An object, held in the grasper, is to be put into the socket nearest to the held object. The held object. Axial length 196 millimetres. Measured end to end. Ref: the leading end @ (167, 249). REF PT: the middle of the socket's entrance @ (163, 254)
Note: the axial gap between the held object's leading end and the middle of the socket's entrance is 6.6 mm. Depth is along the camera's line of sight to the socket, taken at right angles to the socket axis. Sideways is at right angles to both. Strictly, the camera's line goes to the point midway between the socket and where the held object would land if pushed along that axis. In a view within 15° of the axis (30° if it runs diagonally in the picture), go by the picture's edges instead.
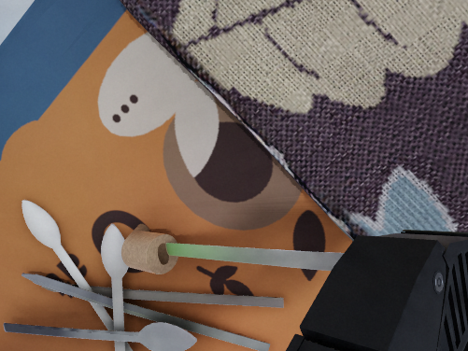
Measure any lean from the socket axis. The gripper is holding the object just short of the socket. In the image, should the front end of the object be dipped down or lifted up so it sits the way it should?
up
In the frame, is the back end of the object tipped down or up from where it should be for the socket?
up
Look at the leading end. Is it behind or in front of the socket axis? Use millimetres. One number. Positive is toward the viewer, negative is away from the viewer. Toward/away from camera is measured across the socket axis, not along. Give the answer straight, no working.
2.0
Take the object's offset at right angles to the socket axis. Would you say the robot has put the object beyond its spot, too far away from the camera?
No
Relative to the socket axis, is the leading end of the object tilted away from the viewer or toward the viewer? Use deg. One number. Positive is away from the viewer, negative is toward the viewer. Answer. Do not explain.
2
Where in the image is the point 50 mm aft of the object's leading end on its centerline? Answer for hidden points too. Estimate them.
(217, 252)
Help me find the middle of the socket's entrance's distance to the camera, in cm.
28.5 cm
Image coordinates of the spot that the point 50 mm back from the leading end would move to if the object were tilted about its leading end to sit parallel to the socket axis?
(218, 257)
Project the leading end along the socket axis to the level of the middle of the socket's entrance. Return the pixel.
(162, 248)
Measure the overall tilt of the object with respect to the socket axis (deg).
4°
